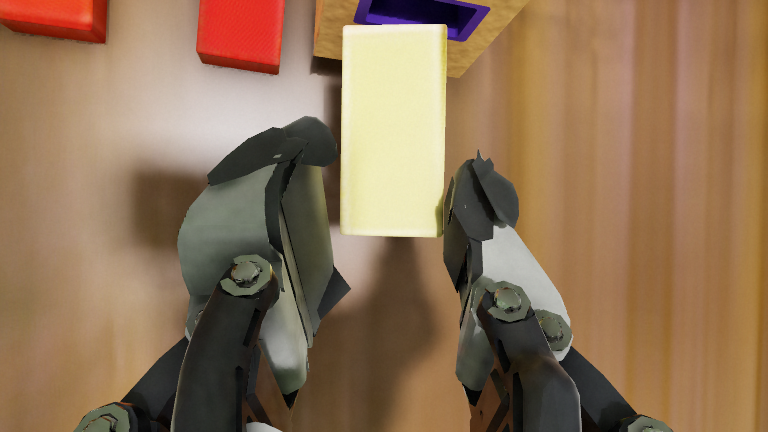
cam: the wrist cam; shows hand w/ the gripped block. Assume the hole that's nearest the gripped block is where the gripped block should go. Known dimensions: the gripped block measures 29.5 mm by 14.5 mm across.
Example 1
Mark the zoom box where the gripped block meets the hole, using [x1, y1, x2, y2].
[170, 0, 540, 370]
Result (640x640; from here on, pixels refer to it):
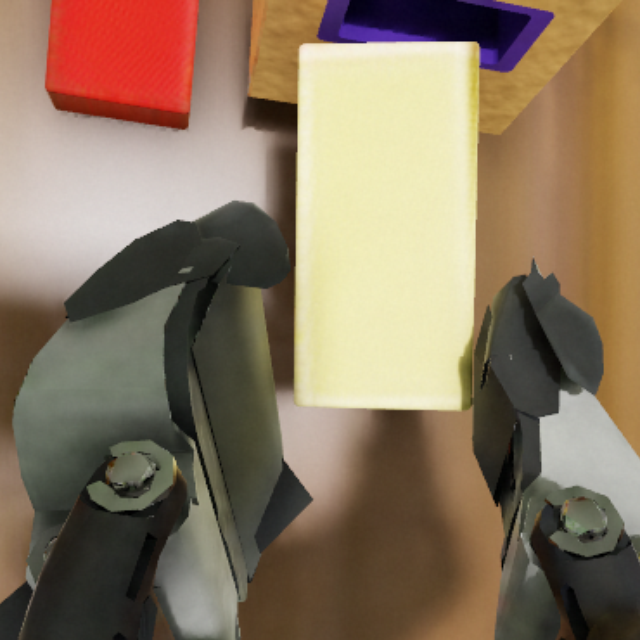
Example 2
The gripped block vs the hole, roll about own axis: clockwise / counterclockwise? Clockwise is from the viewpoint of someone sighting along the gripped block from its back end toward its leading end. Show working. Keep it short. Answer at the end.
Across its leading end, its midline runs from (305, 58) to (477, 56)
Matched to the hole, that would run from (305, 47) to (471, 67)
So it's rolled about 19° counterclockwise
Answer: Counterclockwise
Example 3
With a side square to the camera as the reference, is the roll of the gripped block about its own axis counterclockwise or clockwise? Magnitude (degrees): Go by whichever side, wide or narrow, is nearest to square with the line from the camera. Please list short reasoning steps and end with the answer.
Across its leading end, its midline runs from (305, 58) to (477, 56)
Square to the camera, that would run from (304, 56) to (477, 58)
So it's rolled about 4° counterclockwise
Answer: Counterclockwise, 4°
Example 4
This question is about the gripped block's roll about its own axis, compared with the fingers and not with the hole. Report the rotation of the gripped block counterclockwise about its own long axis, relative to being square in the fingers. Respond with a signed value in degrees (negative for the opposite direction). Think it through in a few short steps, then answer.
Across its leading end, its midline runs from (305, 58) to (477, 56)
Square in the fingers, that would run from (304, 56) to (477, 58)
So it's rolled about 3° counterclockwise
Answer: 3
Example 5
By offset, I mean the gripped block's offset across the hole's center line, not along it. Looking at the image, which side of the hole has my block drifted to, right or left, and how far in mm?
Left, 7.1 mm
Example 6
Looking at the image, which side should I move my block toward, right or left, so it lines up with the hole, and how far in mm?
Right, 7.1 mm
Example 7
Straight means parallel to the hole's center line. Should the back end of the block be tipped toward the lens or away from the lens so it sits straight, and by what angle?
Toward the lens, 11°
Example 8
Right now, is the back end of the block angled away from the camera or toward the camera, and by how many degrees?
Away from the camera, 11 degrees
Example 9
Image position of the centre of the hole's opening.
(432, 26)
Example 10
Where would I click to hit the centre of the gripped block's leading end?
(390, 57)
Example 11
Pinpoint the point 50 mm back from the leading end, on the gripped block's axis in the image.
(385, 349)
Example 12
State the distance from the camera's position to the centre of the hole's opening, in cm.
14.4 cm
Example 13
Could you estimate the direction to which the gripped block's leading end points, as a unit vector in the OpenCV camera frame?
[0.02, -1.00, -0.03]
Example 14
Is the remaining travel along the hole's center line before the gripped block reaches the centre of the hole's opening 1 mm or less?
No
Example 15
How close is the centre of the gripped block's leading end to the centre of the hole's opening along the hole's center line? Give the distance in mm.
5.9 mm
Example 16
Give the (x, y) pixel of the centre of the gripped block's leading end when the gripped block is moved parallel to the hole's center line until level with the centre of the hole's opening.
(391, 26)
